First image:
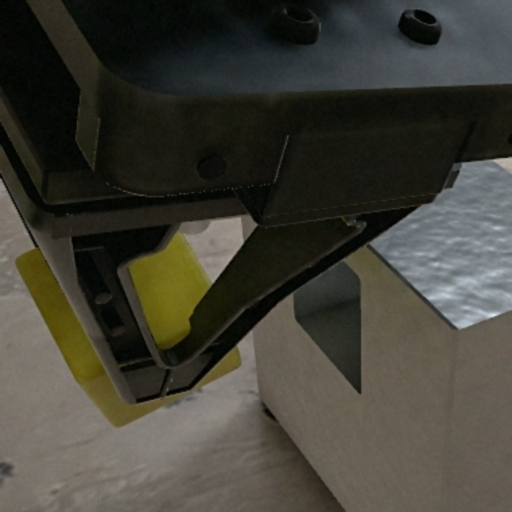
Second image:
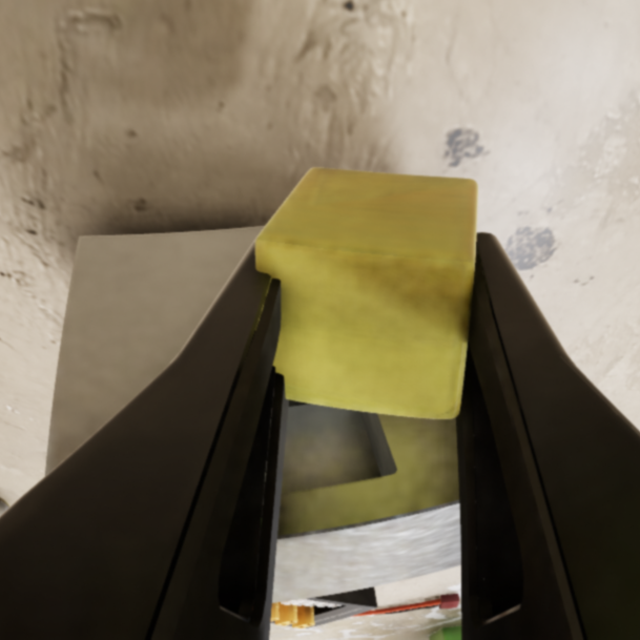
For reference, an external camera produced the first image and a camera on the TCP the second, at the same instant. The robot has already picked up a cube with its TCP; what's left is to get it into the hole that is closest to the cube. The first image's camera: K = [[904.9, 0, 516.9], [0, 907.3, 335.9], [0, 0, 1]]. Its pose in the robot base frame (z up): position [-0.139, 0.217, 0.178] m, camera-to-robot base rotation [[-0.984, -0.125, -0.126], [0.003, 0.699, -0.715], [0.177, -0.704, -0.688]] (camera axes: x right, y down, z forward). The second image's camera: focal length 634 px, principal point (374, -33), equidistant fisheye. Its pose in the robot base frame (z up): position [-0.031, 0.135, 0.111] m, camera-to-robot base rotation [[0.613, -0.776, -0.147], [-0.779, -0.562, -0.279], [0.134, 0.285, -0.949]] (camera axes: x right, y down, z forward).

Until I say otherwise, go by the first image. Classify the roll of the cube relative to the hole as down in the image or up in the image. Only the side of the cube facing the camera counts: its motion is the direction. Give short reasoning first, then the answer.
Across its leading end, its midline runs from (172, 229) to (237, 341)
Matched to the hole, that would run from (180, 248) to (231, 323)
So it's rolled about 25° down in the image
=> Down
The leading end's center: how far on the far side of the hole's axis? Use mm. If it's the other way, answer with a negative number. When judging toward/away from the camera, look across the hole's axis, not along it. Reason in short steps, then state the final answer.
The first image: leading end at (204, 284), hole at (324, 300)
The second image: leading end at (375, 357), hole at (294, 421)
Let g be the gap along the axis, d the offset away from the first image's camera, and s the offset downward in the first image
s ≈ -10.7 mm
In the first image it looks 22.6 mm out along the axis: 0.93 g + 0.36 d + 0.01 s = 22.6
In the second image it looks 14.6 mm across the axis (right is positive): 0.72 d - 0.69 s = 14.6
Solving: g = 20.5 mm, d = 10.0 mm
=> 10.0
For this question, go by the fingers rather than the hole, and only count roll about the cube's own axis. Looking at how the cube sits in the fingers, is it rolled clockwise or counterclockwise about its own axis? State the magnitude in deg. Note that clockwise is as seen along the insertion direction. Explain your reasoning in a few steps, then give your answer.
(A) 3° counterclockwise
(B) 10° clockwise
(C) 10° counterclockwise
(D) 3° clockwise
Across its leading end, its midline runs from (172, 229) to (237, 341)
Square in the fingers, that would run from (175, 236) to (235, 335)
So it's rolled about 10° clockwise
=> B
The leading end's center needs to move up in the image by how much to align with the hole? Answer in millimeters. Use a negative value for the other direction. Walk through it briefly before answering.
Leading end at (204, 284), hole at (324, 300)
Gap along the axis ≈ 20.5 mm
Pushed straight in, it lands at (293, 258)
Its miss has a component of 49.2 px up in the image
Scale that way ≈ 4.58 px/mm
Offset = 49.2 / 4.58 = 10.7 mm
=> -10.7
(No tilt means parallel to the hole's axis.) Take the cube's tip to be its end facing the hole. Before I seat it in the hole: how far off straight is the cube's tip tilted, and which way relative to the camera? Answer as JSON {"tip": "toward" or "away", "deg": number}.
{"tip": "toward", "deg": 10}
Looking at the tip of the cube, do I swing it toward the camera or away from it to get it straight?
Away
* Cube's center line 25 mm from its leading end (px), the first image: (88, 337)
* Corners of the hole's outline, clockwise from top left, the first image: (287, 203), (360, 278), (361, 396), (294, 318)
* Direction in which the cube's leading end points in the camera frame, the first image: [0.82, -0.45, 0.35]
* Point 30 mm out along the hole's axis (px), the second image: (285, 325)
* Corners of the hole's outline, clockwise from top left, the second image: (205, 368), (356, 351), (398, 473), (220, 499)
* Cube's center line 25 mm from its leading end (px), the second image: (378, 233)
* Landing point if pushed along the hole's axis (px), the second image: (371, 418)
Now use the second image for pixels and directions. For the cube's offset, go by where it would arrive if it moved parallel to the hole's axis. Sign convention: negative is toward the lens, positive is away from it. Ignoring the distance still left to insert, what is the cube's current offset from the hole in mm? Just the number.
0.6
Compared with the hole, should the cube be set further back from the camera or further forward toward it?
Further forward
